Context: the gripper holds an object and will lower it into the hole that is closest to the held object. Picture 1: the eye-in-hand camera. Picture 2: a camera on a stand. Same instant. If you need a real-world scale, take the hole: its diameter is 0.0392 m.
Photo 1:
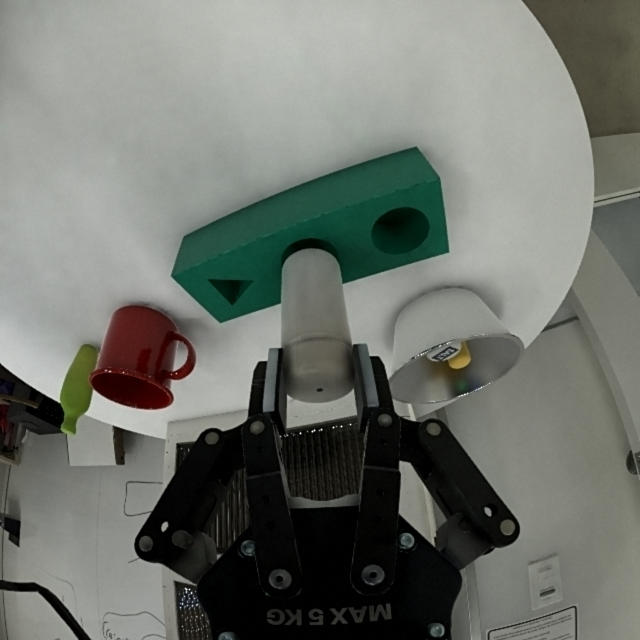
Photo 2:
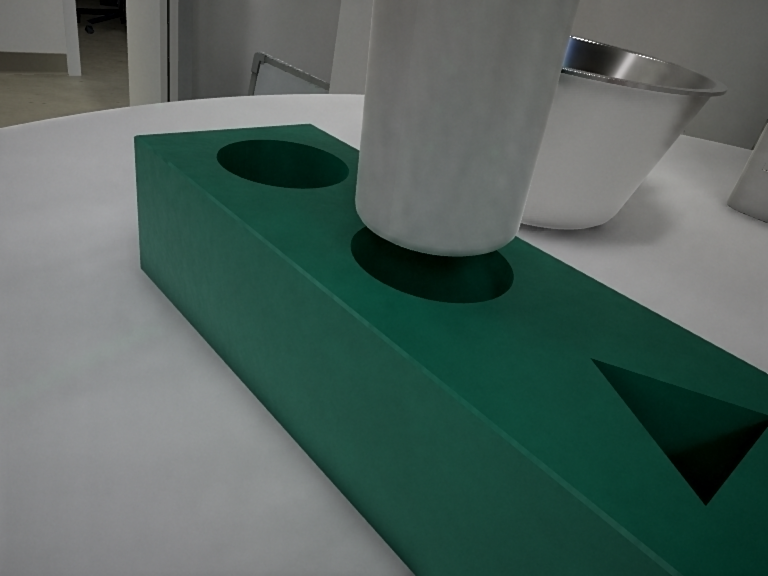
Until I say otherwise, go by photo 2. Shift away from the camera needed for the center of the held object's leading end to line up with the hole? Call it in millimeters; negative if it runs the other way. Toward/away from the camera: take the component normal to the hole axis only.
1.0
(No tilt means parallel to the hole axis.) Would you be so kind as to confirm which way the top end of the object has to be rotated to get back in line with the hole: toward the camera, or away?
Away
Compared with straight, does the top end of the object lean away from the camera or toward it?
toward
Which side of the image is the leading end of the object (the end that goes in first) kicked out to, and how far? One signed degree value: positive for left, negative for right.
-3°
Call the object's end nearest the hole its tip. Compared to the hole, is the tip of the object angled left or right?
Right.
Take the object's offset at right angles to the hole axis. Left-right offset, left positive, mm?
1.4 mm
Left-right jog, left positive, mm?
-1.4 mm
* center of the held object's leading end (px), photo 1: (310, 269)
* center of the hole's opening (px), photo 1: (310, 260)
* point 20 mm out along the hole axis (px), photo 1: (311, 282)
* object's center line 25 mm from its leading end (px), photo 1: (312, 297)
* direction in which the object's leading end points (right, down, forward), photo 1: [-0.06, -0.76, 0.65]
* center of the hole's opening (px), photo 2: (432, 256)
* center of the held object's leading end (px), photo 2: (435, 219)
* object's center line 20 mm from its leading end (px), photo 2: (450, 133)
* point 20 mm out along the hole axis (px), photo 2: (452, 177)
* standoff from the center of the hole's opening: 9.8 mm
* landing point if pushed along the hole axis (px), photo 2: (426, 257)
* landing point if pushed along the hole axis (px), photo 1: (309, 259)
